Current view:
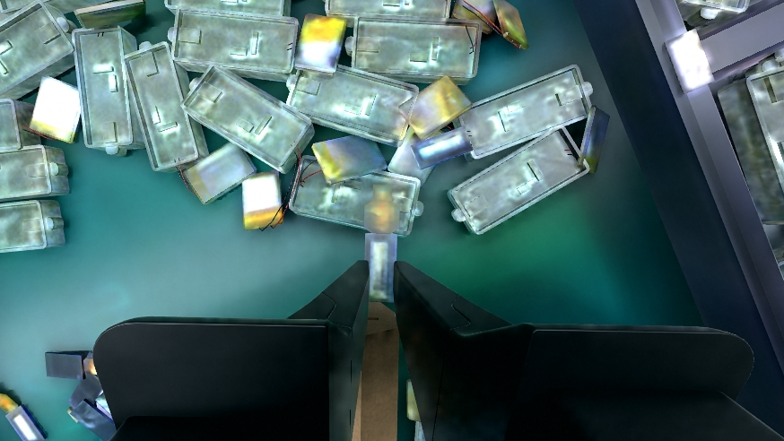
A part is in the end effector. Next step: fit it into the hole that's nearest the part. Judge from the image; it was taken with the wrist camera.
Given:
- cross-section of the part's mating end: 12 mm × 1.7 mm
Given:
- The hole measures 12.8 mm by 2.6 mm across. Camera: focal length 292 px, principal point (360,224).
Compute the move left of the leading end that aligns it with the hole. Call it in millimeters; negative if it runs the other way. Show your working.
Leading end at (379,301), hole at (362,318)
Gap along the axis ≈ 9.0 mm
Pushed straight in, it lands at (379,325)
Its miss has a component of 17.0 px right
Scale that way ≈ 2.58 px/mm
Offset = 17.0 / 2.58 = 6.6 mm
=> 6.6
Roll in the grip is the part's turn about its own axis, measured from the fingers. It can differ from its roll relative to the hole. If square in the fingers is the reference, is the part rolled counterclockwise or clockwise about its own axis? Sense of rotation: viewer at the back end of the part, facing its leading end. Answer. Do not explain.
clockwise
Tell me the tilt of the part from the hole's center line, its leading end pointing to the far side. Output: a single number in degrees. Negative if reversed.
-2
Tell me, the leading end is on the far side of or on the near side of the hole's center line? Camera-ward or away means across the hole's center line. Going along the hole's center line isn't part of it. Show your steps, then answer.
Leading end at (379,301), hole at (362,318)
Gap along the axis ≈ 9.0 mm
Pushed straight in, it lands at (379,325)
Its miss has a component of 5.9 px to the near side
Scale that way ≈ 1.02 px/mm
Offset = 5.9 / 1.02 = 5.8 mm
=> near side
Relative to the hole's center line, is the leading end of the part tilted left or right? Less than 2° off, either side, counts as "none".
none
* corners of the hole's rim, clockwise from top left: (346,317), (378,317), (378,320), (345,319)
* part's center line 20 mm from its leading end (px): (380,248)
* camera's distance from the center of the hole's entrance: 12.2 cm
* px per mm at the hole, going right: 2.5
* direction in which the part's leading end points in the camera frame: [-0.02, 1.00, 0.02]
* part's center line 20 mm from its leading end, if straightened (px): (380,248)
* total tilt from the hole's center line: 2°
